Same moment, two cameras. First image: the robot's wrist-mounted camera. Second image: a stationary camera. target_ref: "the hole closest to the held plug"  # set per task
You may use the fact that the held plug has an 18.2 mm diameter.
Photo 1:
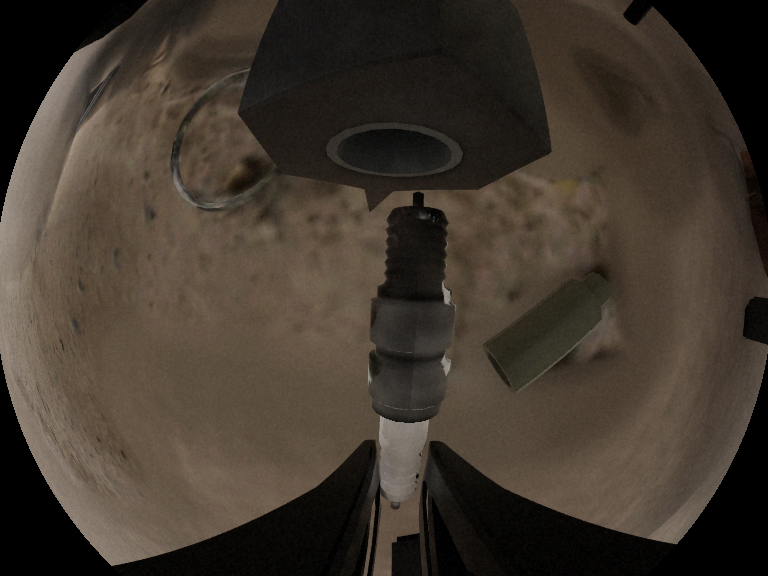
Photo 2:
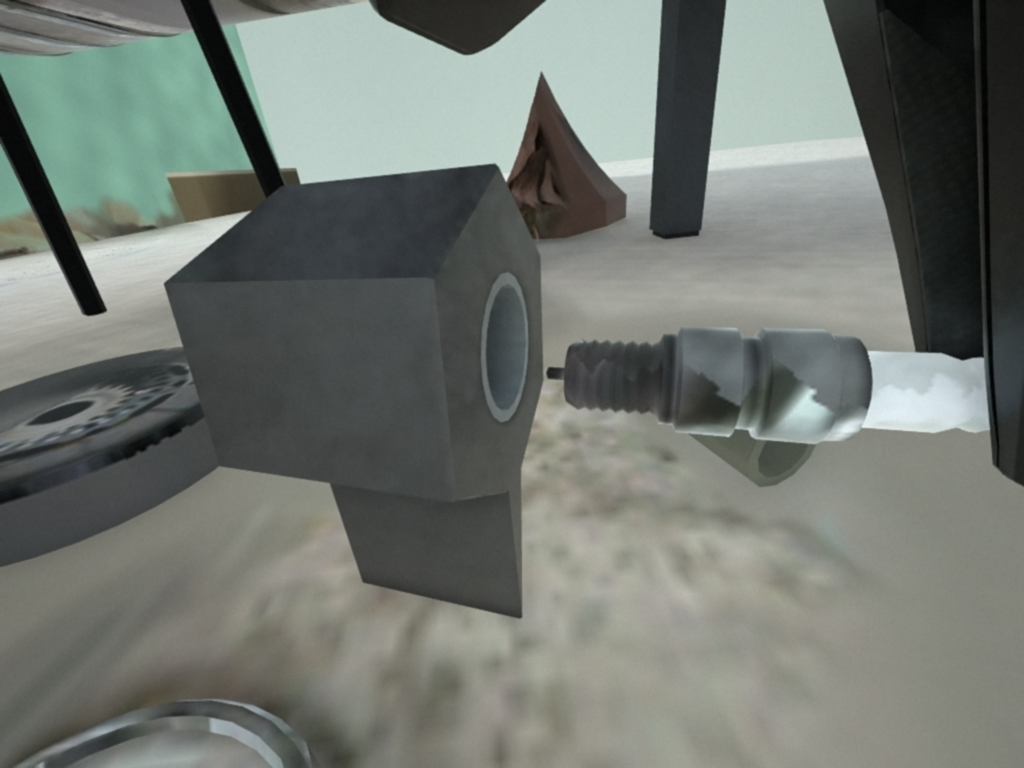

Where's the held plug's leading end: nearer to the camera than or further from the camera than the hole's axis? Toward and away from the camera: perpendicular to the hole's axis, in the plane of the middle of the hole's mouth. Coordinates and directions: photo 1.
further
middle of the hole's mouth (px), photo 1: (394, 155)
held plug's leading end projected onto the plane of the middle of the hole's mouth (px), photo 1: (419, 169)
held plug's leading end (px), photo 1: (418, 191)
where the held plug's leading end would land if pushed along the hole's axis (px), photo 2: (520, 371)
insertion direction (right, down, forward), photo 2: [-0.95, -0.06, 0.30]

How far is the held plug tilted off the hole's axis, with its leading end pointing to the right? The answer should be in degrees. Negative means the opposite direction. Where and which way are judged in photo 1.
0.0
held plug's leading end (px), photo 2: (545, 372)
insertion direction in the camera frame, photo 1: [0.05, -0.99, -0.09]
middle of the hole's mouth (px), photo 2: (508, 348)
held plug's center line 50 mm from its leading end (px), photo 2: (855, 389)
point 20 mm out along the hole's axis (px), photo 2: (625, 352)
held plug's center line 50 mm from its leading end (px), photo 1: (405, 408)

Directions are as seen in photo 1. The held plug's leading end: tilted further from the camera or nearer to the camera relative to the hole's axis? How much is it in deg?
nearer, 0.3°
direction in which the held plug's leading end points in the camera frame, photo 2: [-0.95, -0.06, 0.30]
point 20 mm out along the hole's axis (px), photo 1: (389, 257)
